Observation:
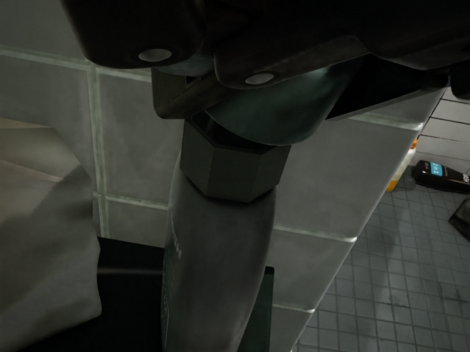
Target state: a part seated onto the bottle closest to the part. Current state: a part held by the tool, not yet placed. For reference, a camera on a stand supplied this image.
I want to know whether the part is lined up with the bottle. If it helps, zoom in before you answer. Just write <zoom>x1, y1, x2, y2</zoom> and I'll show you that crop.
<zoom>180, 0, 380, 200</zoom>
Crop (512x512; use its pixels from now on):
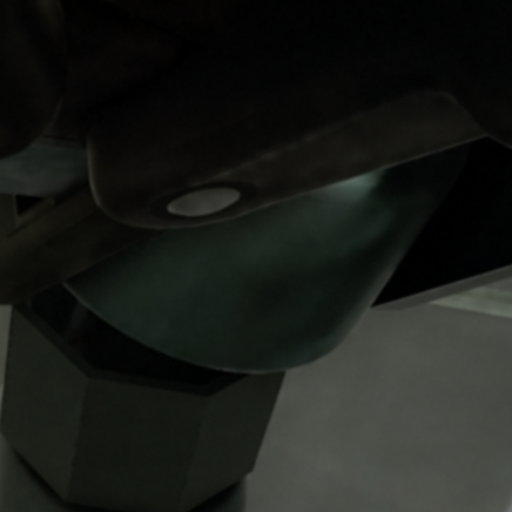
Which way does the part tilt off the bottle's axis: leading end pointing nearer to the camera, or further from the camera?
Nearer
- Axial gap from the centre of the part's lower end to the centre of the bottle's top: 11.2 mm
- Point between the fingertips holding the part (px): x=167, y=213
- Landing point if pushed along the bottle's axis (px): x=167, y=326
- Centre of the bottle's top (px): x=155, y=289
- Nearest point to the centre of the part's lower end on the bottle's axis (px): x=173, y=204
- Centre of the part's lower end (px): x=186, y=241
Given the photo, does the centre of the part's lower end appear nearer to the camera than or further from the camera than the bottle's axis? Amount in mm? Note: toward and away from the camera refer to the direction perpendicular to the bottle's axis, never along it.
Nearer, 5.3 mm
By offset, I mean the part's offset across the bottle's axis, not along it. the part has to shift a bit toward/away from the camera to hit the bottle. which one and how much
away, 5.3 mm
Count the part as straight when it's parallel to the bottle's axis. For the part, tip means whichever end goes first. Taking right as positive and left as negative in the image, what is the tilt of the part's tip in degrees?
-12°
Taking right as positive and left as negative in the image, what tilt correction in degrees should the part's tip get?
12°
